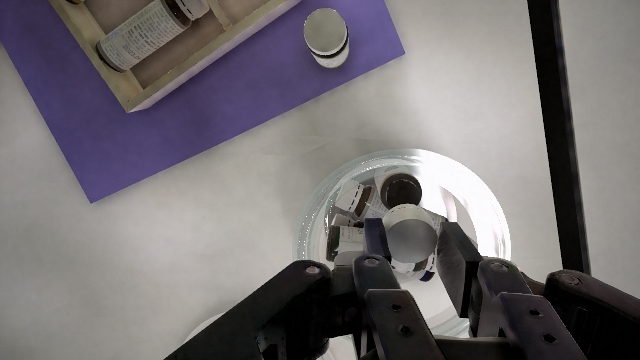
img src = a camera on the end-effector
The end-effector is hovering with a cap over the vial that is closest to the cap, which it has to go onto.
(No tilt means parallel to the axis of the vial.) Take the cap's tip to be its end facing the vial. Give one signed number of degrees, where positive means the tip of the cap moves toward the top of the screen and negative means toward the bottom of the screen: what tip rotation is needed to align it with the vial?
-12
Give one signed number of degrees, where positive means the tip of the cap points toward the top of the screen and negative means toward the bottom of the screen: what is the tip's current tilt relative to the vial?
12
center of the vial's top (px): [403, 197]
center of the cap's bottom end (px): [405, 225]
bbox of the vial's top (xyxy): [386, 181, 419, 213]
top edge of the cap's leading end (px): [407, 203]
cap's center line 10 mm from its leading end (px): [409, 237]
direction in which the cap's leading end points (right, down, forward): [0.06, -0.40, 0.92]
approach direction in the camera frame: [0.07, -0.19, 0.98]
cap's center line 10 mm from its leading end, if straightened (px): [409, 232]
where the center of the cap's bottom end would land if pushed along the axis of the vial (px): [393, 197]
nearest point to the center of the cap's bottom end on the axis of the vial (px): [418, 224]
